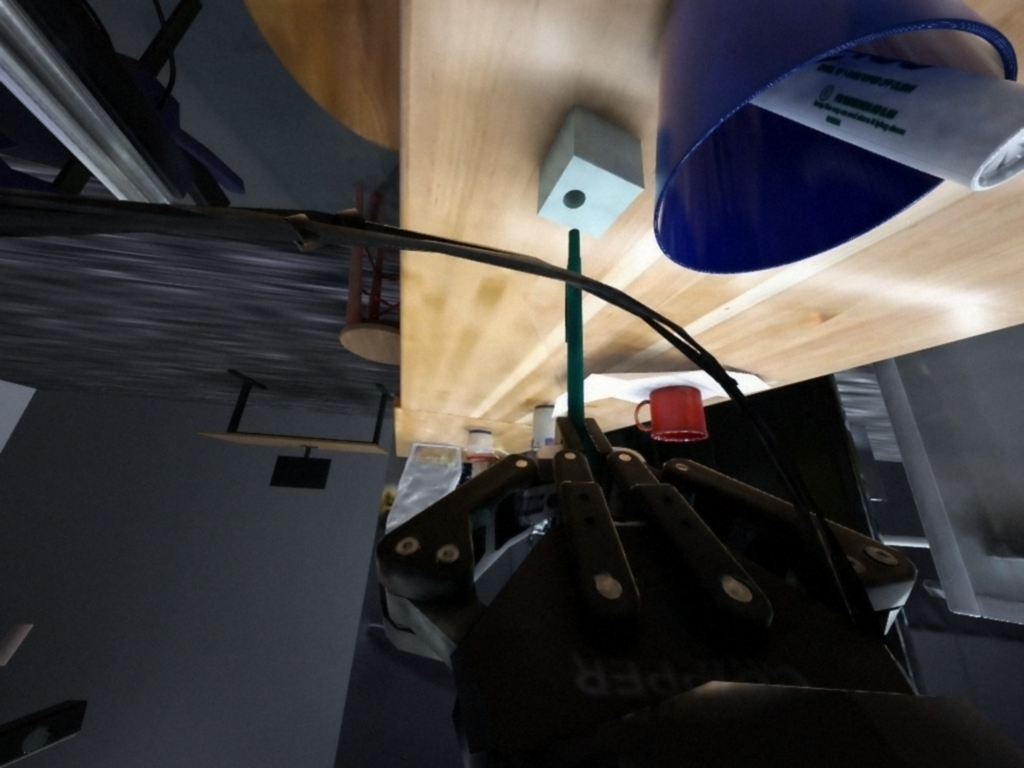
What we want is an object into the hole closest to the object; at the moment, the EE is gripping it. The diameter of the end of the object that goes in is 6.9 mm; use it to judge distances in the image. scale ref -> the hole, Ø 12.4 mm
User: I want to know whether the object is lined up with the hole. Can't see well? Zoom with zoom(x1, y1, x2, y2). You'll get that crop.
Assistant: zoom(520, 180, 630, 290)
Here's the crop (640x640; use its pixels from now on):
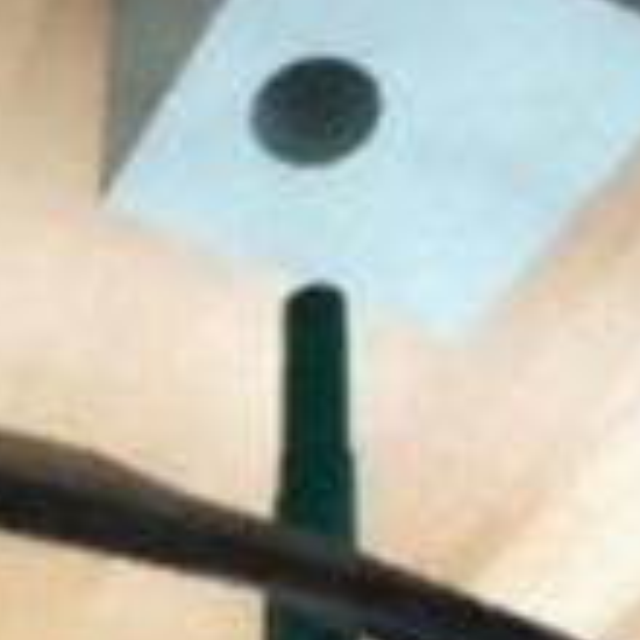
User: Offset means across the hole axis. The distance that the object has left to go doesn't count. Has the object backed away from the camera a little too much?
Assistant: Yes
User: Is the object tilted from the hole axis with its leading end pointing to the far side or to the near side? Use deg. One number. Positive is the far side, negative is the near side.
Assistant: -10
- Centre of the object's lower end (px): (314, 299)
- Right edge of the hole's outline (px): (382, 107)
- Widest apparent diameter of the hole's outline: 135 px
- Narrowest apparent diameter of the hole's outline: 109 px
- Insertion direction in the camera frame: [0.07, -0.95, 0.32]
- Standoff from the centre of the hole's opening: 0.0205 m
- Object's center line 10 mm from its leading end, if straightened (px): (313, 387)
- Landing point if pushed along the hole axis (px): (315, 128)
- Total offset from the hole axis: 0.0017 m
